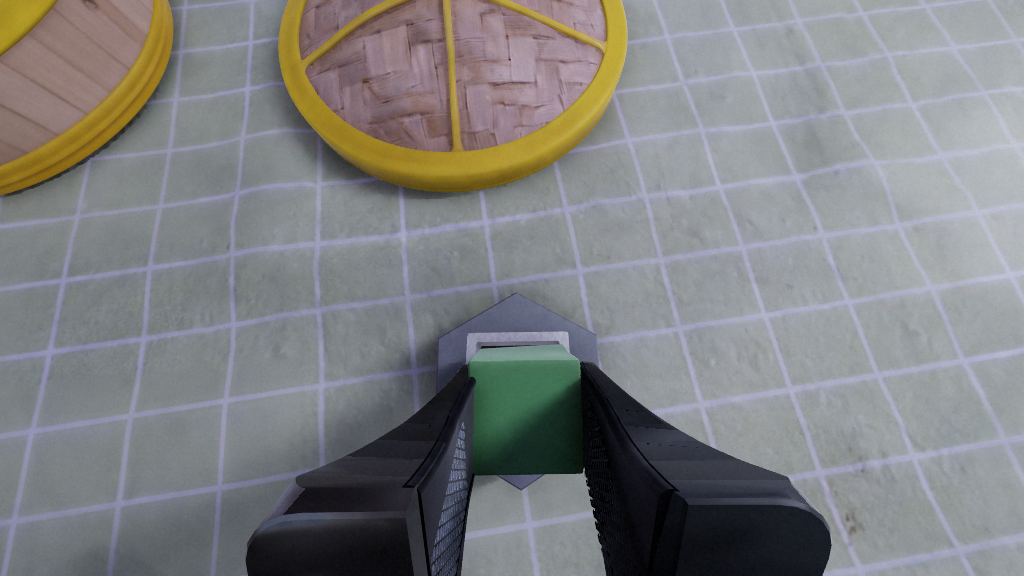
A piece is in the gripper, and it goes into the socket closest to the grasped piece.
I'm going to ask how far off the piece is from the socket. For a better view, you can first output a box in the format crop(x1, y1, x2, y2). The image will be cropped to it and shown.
crop(400, 300, 590, 490)
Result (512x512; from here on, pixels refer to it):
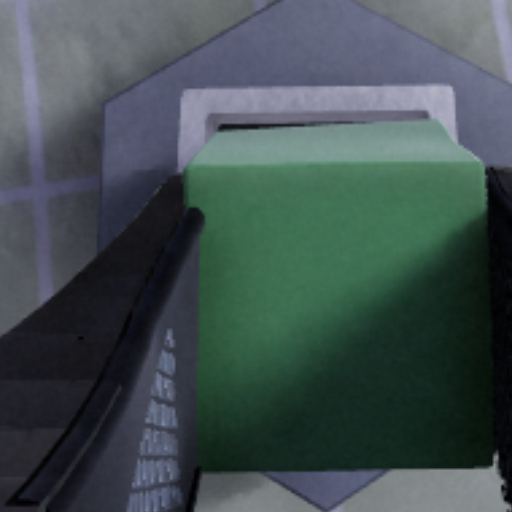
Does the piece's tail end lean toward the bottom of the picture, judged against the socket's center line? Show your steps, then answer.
Leading end at [331, 238]
30 mm back along its center line: [337, 302]
If it were straight, that would be at [340, 248]
The difference has a component of 54.5 px toward the bottom of the picture
At about 8.95 px/mm, that's 54.5 / 8.95 = 6.1 mm
Its tail end leans asin(6.1 / 30) = 12° that way, so its leading end points toward the top of the picture
=> yes
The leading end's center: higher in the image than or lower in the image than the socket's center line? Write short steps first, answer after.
Leading end at [331, 238], socket at [319, 226]
Gap along the axis ≈ 6.6 mm
Pushed straight in, it lands at [330, 236]
Its miss has a component of 9.4 px toward the bottom of the picture
Scale that way ≈ 6.59 px/mm
Offset = 9.4 / 6.59 = 1.4 mm
=> lower
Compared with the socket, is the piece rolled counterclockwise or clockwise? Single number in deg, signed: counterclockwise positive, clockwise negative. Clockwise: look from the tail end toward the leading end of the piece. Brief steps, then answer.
Across its leading end, its midline runs from [215, 243] to [448, 232]
Matched to the socket, that would run from [215, 240] to [448, 235]
So it's rolled about 2° counterclockwise
=> 2
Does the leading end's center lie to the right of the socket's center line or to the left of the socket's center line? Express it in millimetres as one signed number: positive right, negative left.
1.7
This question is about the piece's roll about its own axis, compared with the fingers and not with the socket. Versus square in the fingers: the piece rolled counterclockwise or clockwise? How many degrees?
2 degrees counterclockwise
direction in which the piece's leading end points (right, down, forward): [0.01, 0.05, 1.00]
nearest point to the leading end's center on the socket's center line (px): [320, 228]
